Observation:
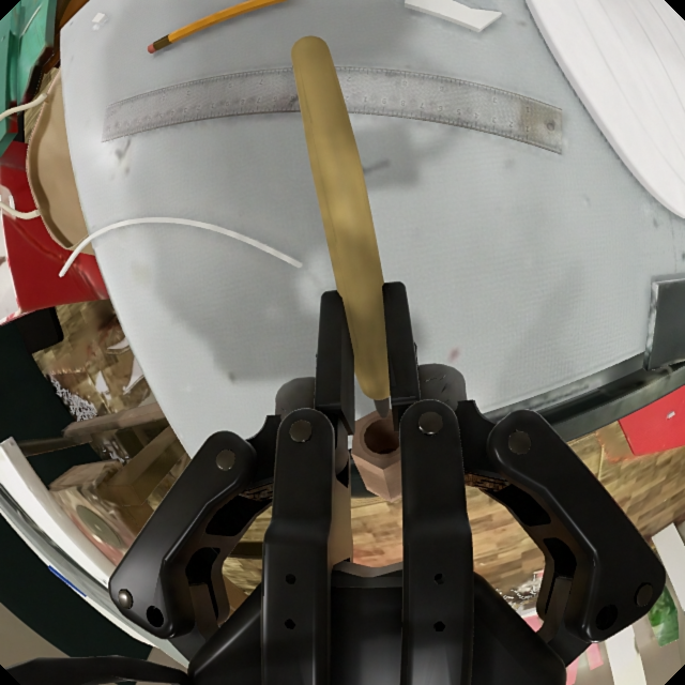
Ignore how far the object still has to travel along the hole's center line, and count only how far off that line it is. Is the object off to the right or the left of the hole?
It's off to the right.

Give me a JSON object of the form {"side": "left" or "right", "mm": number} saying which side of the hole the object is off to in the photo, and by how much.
{"side": "right", "mm": 2}

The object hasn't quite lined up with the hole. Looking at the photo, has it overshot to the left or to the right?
It has overshot to the right.

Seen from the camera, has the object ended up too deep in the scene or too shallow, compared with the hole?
Too deep

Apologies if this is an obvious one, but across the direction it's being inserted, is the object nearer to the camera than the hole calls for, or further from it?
further

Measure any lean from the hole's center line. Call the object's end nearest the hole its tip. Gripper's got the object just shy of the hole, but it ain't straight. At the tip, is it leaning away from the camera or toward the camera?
Toward

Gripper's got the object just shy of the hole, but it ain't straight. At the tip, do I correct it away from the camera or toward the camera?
Away

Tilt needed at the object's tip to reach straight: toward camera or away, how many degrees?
Away, 4.5°
